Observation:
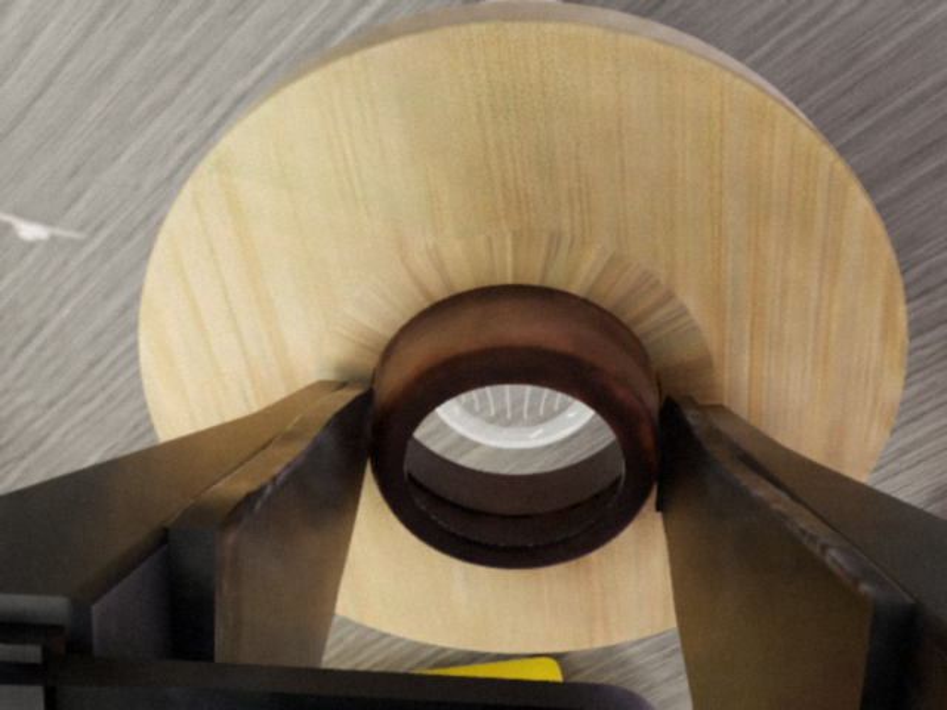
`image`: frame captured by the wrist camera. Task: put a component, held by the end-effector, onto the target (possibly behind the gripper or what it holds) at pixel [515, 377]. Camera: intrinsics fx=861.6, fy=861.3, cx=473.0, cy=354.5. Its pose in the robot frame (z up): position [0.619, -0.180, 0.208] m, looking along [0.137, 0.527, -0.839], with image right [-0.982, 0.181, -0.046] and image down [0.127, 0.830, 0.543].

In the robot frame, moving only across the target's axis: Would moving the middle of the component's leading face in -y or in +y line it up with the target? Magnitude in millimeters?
+y, 3.0 mm

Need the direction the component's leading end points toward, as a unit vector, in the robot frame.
[0.00, 0.00, -1.00]

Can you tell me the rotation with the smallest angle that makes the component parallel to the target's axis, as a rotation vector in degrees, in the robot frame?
[0, 0, 0]

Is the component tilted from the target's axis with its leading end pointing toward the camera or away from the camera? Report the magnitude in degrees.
toward, 0.3°

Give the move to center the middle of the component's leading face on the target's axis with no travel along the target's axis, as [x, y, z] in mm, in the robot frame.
[0.4, 3.0, 0.0]

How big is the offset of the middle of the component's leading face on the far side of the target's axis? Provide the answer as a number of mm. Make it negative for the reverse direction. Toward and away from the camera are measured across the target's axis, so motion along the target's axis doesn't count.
-3.0

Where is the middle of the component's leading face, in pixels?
x=514, y=369

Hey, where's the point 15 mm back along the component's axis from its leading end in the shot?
x=514, y=422
